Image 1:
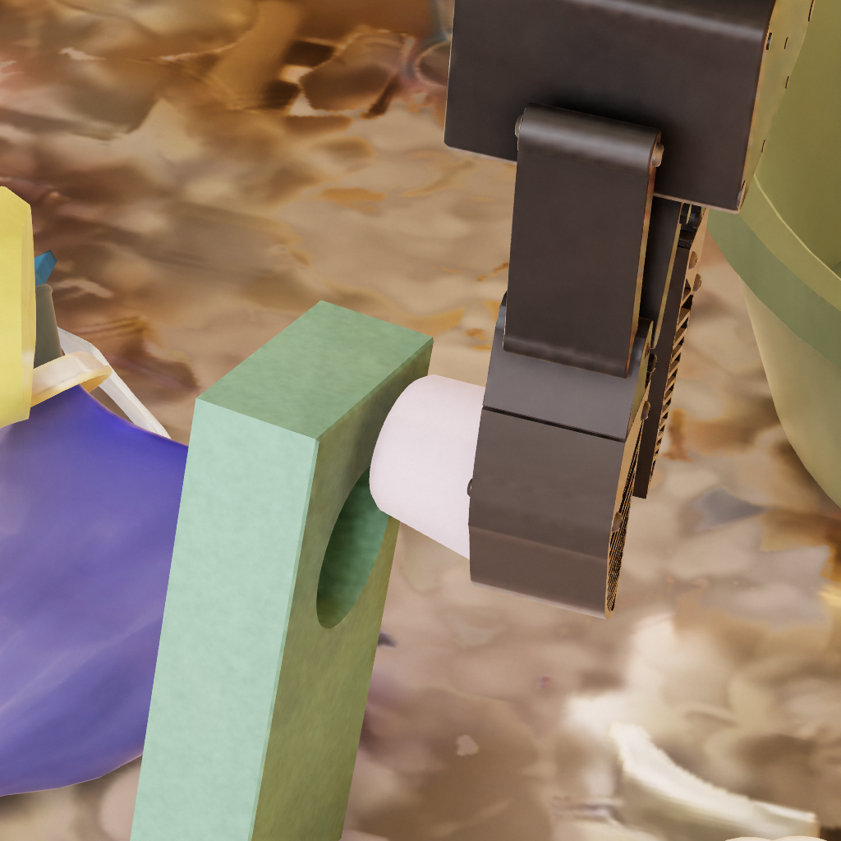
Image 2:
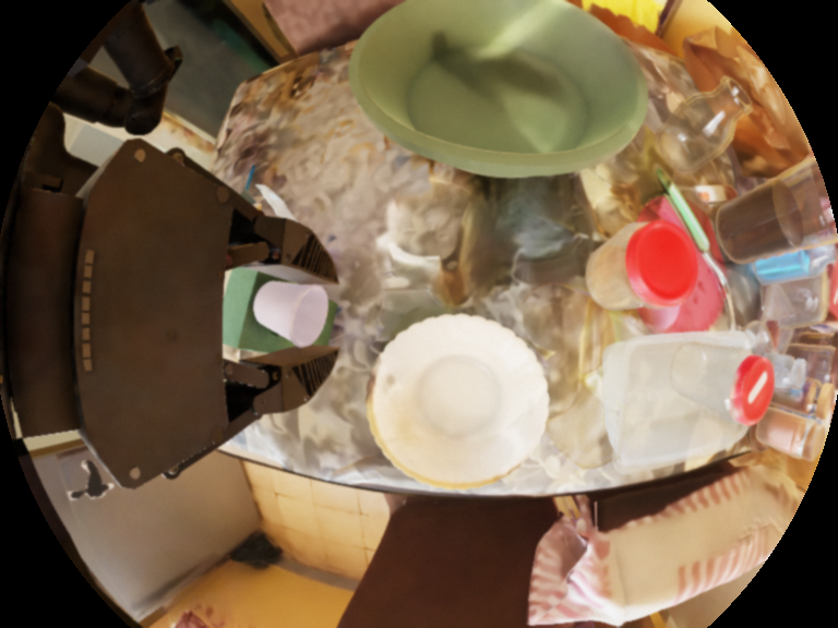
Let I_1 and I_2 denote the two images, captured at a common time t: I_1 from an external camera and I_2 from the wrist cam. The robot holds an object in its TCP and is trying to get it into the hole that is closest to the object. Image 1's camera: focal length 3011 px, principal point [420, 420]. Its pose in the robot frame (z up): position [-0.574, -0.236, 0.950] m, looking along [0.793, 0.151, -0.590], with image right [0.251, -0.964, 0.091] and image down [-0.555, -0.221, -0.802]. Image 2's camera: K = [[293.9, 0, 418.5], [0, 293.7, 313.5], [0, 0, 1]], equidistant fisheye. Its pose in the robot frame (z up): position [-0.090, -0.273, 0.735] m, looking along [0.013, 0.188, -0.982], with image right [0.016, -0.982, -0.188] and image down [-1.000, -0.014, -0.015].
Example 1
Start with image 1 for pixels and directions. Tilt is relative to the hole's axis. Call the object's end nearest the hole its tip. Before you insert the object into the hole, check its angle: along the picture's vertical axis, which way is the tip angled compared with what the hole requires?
Up

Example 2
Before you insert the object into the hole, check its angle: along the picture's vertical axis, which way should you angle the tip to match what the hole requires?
Down

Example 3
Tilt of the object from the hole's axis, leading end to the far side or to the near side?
far side

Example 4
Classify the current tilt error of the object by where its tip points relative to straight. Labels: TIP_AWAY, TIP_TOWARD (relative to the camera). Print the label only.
TIP_AWAY

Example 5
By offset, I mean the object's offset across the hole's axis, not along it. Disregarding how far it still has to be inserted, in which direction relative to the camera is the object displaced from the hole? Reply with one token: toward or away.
toward
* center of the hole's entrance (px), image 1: [355, 544]
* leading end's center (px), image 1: [402, 440]
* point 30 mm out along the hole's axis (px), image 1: [485, 590]
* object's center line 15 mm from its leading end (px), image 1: [465, 465]
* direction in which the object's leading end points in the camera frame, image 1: [-0.87, -0.34, 0.34]
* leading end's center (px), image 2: [267, 302]
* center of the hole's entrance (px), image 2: [281, 311]
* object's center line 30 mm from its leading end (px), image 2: [301, 313]
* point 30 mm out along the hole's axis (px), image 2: [314, 319]
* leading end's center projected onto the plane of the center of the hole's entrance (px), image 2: [262, 301]
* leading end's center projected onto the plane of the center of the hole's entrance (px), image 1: [378, 432]

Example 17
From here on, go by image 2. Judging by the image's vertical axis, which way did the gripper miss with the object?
Up

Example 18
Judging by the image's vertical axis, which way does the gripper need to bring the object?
Down
